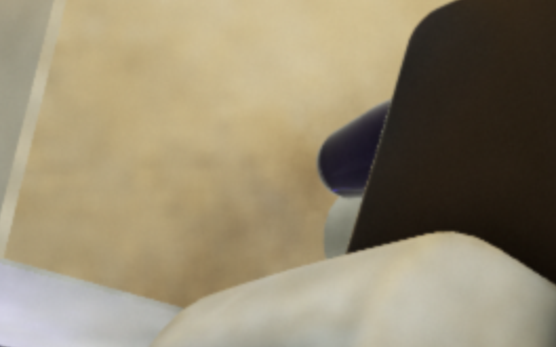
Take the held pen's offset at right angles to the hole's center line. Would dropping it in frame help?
Yes
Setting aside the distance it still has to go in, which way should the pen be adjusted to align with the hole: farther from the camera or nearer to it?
Farther
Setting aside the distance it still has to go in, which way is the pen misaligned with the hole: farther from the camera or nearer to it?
Nearer
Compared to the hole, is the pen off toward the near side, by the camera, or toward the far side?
Toward the near side, 4 mm.
